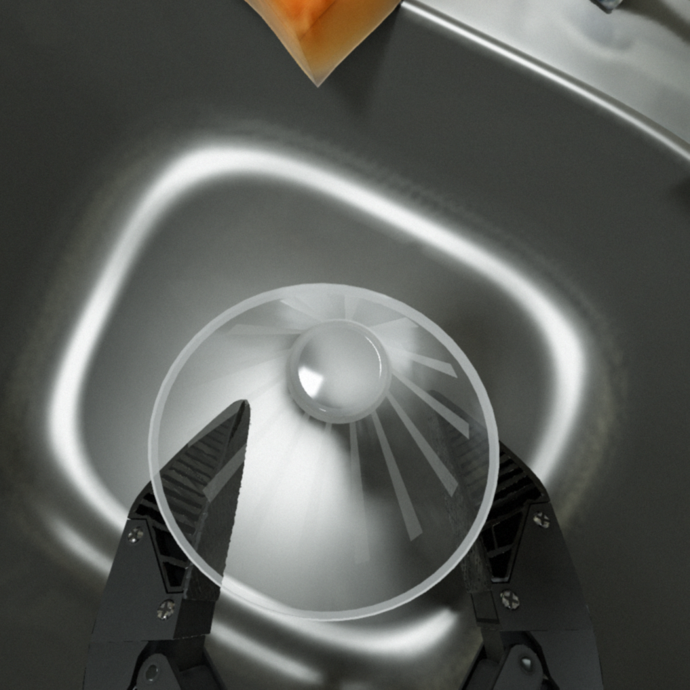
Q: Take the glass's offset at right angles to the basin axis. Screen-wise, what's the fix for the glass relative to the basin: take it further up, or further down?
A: Take it further down on the screen.

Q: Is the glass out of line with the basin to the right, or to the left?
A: right

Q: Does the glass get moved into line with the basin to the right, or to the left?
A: left

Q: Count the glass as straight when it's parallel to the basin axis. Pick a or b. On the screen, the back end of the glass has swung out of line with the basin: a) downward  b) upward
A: a

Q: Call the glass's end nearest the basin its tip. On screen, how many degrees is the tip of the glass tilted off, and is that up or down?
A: 4°, up

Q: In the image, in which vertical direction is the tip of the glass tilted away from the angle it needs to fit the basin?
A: Up
